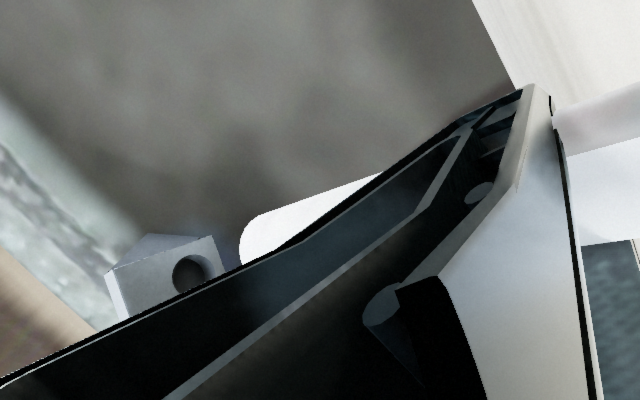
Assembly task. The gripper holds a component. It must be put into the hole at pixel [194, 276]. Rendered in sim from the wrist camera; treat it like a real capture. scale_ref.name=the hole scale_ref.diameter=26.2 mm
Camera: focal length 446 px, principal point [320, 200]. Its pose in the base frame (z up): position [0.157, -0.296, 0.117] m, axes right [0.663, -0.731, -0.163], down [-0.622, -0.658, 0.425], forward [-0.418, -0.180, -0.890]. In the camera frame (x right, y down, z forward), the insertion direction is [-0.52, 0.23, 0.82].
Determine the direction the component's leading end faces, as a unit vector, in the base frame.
[-0.79, 0.07, -0.60]

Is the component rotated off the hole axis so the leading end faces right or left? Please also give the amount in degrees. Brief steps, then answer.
Leading end at [275, 249]
50 mm back along its center line: [367, 227]
If it were straight, that would be at [375, 218]
The difference has a component of 8.3 px left
At about 3.75 px/mm, that's 8.3 / 3.75 = 2.2 mm
Its tail end leans asin(2.2 / 50) = 3° that way, so its leading end points right
So: 3 degrees right

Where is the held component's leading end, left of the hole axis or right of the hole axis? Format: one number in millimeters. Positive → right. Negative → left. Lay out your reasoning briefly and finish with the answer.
Leading end at [275, 249], hole at [194, 276]
Gap along the axis ≈ 147.6 mm
Pushed straight in, it lands at [164, 284]
Its miss has a component of 28.7 px left
Scale that way ≈ 1.71 px/mm
Offset = 28.7 / 1.71 = 16.8 mm
So: -16.8

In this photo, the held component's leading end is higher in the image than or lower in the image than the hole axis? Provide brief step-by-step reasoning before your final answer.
Leading end at [275, 249], hole at [194, 276]
Gap along the axis ≈ 147.6 mm
Pushed straight in, it lands at [164, 284]
Its miss has a component of 9.6 px down in the image
Scale that way ≈ 1.71 px/mm
Offset = 9.6 / 1.71 = 5.6 mm
So: lower

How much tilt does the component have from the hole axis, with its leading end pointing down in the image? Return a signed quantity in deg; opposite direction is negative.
-3

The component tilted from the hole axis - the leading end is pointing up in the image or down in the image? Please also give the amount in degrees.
3 degrees up

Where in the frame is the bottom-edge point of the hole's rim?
[192, 298]

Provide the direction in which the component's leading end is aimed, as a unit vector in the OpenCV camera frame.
[-0.48, 0.19, 0.86]
